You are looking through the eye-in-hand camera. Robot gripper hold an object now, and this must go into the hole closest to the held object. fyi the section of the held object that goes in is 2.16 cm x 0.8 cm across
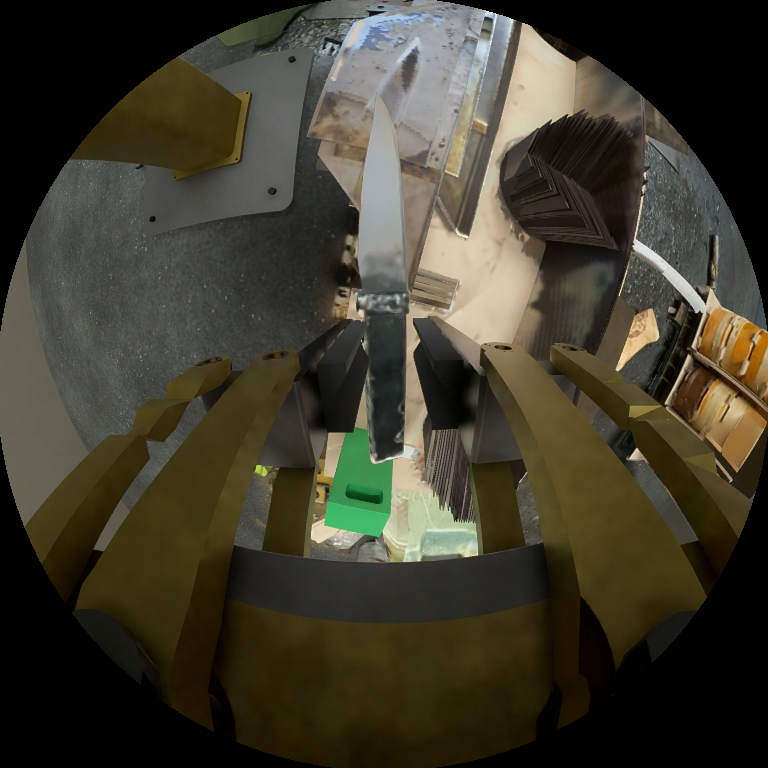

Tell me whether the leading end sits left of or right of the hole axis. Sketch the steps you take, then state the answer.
Leading end at (387, 458), hole at (364, 493)
Gap along the axis ≈ 36.4 mm
Pushed straight in, it lands at (374, 491)
Its miss has a component of 8.7 px right
Scale that way ≈ 1.39 px/mm
Offset = 8.7 / 1.39 = 6.3 mm
=> right
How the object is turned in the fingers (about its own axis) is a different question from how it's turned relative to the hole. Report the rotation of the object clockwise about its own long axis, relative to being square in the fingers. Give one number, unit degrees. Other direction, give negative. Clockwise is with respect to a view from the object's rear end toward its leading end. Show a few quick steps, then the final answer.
Across its leading end, its midline runs from (371, 462) to (402, 454)
Square in the fingers, that would run from (370, 458) to (403, 458)
So it's rolled about 19° counterclockwise
=> -19
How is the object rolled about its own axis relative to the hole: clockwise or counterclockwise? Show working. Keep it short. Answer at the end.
Across its leading end, its midline runs from (371, 462) to (402, 454)
Matched to the hole, that would run from (370, 458) to (403, 458)
So it's rolled about 21° counterclockwise
=> counterclockwise
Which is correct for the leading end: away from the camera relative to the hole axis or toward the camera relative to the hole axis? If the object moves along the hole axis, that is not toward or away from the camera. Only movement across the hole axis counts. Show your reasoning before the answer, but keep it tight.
Leading end at (387, 458), hole at (364, 493)
Gap along the axis ≈ 36.4 mm
Pushed straight in, it lands at (374, 491)
Its miss has a component of 5.3 px away from the camera
Scale that way ≈ 1.07 px/mm
Offset = 5.3 / 1.07 = 5.0 mm
=> away
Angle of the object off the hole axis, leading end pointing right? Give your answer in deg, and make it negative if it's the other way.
+15
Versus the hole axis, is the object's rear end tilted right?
no
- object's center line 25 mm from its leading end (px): (386, 427)
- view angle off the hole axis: 38 deg
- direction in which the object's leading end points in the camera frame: [0.02, 0.88, 0.47]
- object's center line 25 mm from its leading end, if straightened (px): (397, 429)
